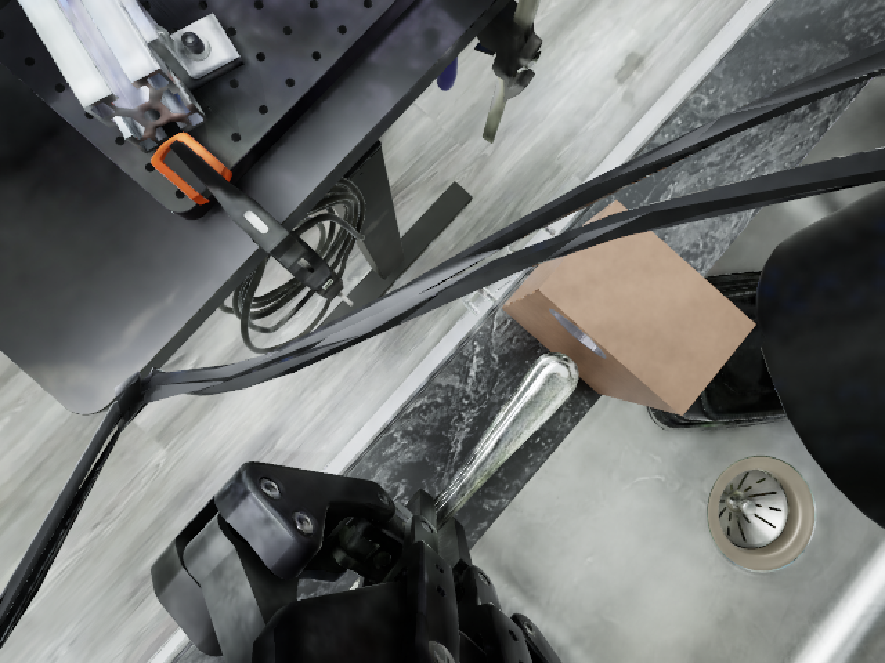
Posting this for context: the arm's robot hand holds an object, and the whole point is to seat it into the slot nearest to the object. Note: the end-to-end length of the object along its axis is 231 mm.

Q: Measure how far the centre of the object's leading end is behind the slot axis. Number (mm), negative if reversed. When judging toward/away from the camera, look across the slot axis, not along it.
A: 9.0
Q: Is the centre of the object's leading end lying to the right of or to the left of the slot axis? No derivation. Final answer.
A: Right
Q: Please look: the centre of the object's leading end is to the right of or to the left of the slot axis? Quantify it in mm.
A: Right, 4.5 mm
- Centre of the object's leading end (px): [570, 358]
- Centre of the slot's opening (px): [577, 333]
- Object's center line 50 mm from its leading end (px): [499, 441]
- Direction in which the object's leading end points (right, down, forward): [0.66, -0.75, 0.04]
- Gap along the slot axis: 8.6 mm
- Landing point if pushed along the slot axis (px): [582, 344]
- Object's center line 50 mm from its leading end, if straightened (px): [499, 442]
